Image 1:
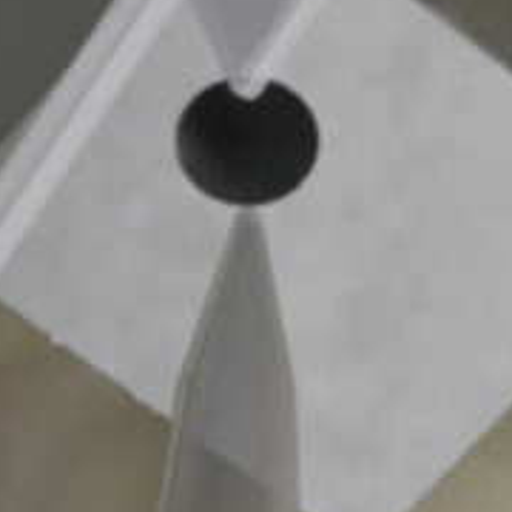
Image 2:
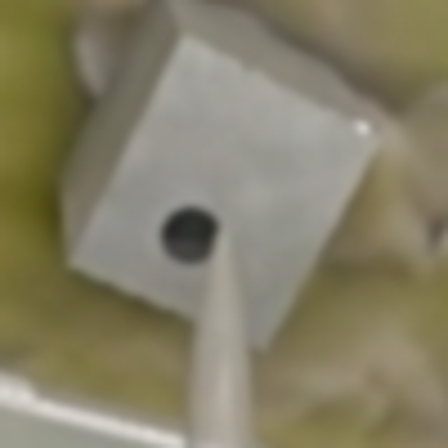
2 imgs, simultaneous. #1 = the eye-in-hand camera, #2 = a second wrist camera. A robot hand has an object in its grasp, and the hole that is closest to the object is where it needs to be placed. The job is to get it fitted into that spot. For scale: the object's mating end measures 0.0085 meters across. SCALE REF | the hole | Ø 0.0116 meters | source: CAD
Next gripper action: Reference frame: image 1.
Swing the object's rear end 8° to the far side, pivoting on its leading end. Shift the object 6.1 mm to the near side. Then slide it straight in.
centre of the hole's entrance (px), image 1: x=247, y=141
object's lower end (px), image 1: x=248, y=217
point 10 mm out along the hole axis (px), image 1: x=248, y=199
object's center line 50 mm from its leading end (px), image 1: x=229, y=485
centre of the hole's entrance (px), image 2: x=190, y=235
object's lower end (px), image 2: x=223, y=230
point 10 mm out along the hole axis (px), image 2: x=196, y=253
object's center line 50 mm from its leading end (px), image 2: x=221, y=351
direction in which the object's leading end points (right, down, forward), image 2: [-0.08, -0.50, 0.86]
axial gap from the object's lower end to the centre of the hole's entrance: 1.3 mm
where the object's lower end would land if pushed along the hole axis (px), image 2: x=222, y=228
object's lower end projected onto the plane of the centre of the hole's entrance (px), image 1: x=248, y=209
